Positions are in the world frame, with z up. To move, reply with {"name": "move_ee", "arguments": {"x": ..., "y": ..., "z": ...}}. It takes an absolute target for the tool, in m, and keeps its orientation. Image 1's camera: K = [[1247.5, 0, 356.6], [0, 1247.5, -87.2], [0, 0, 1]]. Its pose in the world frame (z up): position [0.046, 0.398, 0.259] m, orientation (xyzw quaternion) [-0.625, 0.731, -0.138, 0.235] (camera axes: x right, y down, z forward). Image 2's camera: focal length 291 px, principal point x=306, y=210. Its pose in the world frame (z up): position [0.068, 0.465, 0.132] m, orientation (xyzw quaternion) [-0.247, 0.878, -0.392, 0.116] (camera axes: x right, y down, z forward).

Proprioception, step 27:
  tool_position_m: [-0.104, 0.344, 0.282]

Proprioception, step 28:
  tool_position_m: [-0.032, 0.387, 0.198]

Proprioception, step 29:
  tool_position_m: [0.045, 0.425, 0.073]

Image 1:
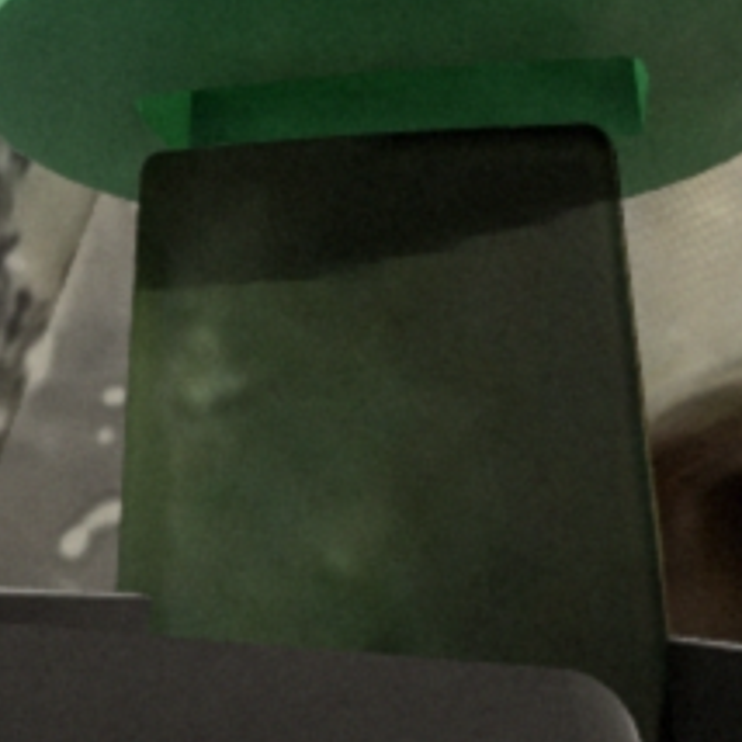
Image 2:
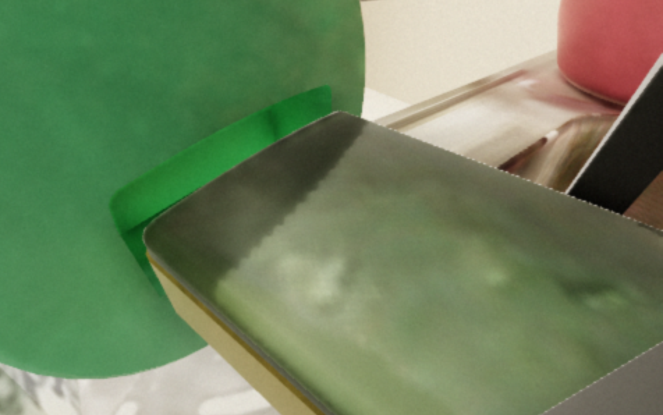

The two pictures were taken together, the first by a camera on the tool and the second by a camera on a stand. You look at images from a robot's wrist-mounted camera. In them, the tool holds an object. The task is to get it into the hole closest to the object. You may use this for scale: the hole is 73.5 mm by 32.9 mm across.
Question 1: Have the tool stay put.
{"name": "move_ee", "arguments": {"x": 0.045, "y": 0.425, "z": 0.073}}
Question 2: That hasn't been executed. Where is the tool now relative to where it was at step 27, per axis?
[0.149, 0.081, -0.209]
